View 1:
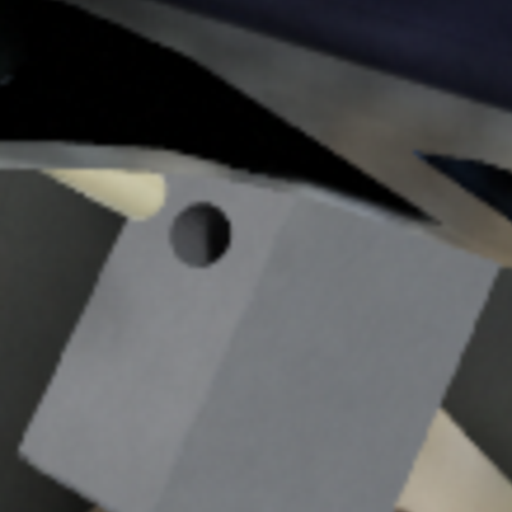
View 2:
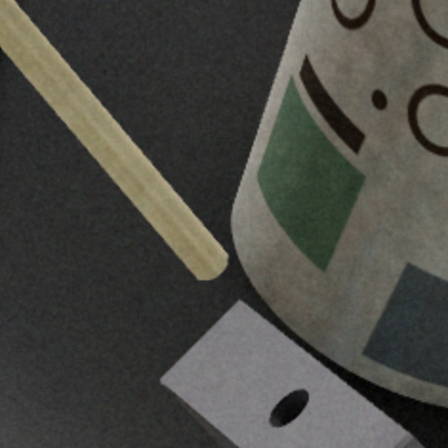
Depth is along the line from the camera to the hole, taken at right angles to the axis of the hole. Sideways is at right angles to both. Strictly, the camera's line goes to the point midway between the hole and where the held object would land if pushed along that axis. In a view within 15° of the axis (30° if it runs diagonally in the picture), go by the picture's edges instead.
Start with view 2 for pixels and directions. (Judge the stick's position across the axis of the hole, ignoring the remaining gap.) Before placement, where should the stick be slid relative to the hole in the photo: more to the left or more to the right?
It should be slid more to the left.

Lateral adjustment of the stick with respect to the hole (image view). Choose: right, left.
Left

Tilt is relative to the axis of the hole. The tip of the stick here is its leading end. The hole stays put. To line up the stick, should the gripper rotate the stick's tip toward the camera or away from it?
Rotate the tip 3° toward the camera.

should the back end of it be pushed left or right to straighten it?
left
